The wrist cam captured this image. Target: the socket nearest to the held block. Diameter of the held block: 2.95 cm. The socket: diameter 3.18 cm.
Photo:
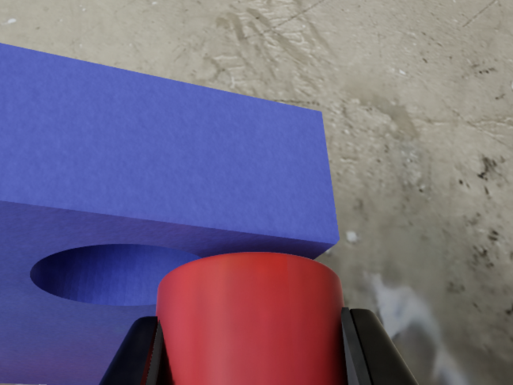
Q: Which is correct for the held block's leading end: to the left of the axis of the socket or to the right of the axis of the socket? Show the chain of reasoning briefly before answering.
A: Leading end at (249, 285), socket at (126, 278)
Gap along the axis ≈ 3.9 mm
Pushed straight in, it lands at (248, 261)
Its miss has a component of 122.0 px to the right
Scale that way ≈ 5.94 px/mm
Offset = 122.0 / 5.94 = 20.5 mm
Final answer: right
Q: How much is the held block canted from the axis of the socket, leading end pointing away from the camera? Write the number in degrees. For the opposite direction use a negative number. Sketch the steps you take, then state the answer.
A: If it were straight, the held block would be seen about 73° from end-on
It's seen about 71° from end-on
Its back end leans 73 - 71 = 2° nearer to the camera, so its leading end points further from the camera
Final answer: 2
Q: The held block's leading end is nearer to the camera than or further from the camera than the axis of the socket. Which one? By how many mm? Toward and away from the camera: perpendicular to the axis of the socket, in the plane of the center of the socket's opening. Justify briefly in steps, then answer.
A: Leading end at (249, 285), socket at (126, 278)
Gap along the axis ≈ 3.9 mm
Pushed straight in, it lands at (248, 261)
Its miss has a component of 15.5 px nearer to the camera
Scale that way ≈ 2.03 px/mm
Offset = 15.5 / 2.03 = 7.6 mm
Final answer: nearer, 7.6 mm
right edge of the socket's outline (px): (218, 276)
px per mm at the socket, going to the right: 5.9
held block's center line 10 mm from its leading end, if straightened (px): (252, 356)
